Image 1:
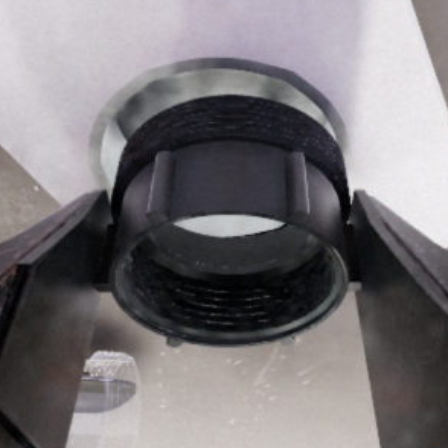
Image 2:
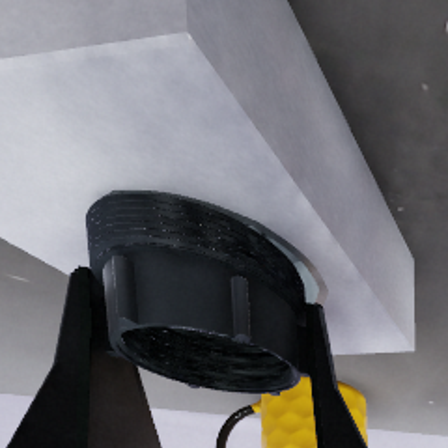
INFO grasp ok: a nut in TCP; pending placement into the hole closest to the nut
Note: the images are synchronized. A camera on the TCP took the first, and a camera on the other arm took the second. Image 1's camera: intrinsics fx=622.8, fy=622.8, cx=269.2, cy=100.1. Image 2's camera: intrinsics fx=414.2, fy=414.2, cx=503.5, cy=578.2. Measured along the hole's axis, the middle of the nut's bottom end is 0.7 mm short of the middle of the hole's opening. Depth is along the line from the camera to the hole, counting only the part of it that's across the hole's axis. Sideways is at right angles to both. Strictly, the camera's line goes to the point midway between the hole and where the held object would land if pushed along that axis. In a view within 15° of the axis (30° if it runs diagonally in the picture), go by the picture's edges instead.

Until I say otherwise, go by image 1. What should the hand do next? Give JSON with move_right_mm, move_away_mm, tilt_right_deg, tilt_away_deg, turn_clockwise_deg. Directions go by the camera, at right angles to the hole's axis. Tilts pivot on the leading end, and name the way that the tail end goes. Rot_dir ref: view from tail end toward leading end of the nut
{"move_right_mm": -3.4, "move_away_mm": -4.3, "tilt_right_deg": 1, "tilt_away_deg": -1, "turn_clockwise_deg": 0}

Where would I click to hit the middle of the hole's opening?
(221,162)

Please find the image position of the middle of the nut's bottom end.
(234,176)

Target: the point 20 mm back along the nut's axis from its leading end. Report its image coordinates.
(232,241)

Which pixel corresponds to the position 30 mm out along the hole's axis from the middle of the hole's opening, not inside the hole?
(218,263)

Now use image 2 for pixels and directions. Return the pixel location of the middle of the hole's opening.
(222,270)

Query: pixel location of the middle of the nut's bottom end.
(207,262)

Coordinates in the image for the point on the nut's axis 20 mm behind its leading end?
(211,326)

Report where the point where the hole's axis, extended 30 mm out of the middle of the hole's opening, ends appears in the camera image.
(227,363)

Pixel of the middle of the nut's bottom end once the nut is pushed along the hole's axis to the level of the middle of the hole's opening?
(207,260)

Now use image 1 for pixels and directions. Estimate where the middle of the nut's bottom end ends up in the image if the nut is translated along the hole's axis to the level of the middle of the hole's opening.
(234,174)

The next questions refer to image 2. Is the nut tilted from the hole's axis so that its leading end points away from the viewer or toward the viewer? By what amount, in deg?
1.2° away
